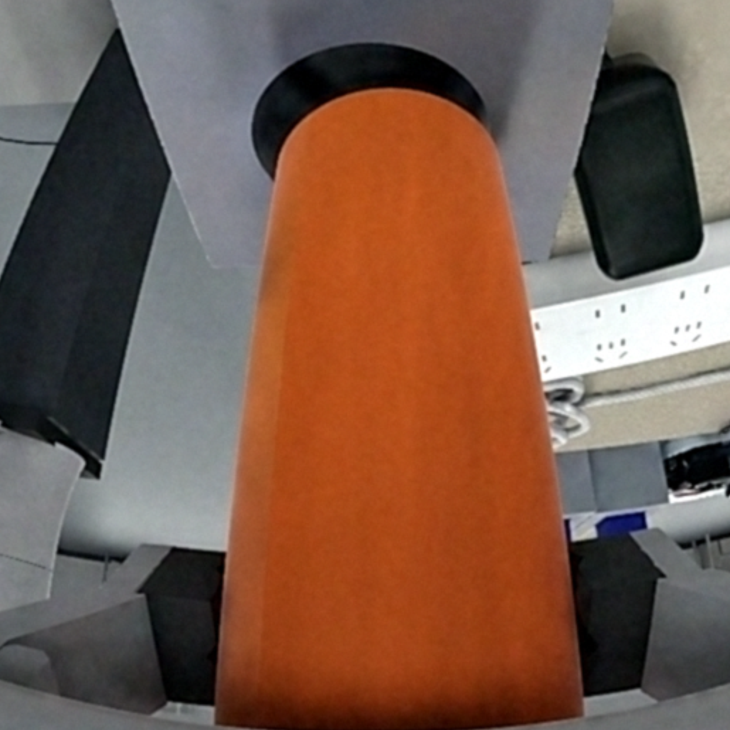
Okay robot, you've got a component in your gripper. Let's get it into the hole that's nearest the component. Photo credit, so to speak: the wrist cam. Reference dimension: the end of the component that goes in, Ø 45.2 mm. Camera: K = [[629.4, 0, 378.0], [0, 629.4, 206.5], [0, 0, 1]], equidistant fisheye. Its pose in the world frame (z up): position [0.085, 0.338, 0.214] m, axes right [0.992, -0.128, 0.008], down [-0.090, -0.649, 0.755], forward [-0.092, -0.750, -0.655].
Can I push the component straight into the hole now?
Not yet. Swing the component's rear end 4° away from the viewer, pivoting on its leading end. Move the component 0.004 m to the left and 0.004 m toward the viewer. Then push it straight in.

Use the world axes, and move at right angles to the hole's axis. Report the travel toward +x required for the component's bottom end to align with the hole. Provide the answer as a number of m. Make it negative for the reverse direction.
-0.003

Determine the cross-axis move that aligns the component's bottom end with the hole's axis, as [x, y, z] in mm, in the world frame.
[-3.2, 4.6, 0.0]

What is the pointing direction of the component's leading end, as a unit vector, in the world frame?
[0.00, -0.06, -1.00]

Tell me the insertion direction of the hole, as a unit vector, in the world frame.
[0.00, 0.00, -1.00]
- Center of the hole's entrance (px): [370, 140]
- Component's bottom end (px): [389, 178]
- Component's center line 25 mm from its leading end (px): [391, 274]
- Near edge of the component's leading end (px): [389, 86]
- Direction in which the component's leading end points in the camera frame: [0.00, -0.71, 0.70]
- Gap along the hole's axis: 0.007 m
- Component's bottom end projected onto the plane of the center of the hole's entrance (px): [388, 155]
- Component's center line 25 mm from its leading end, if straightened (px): [391, 280]
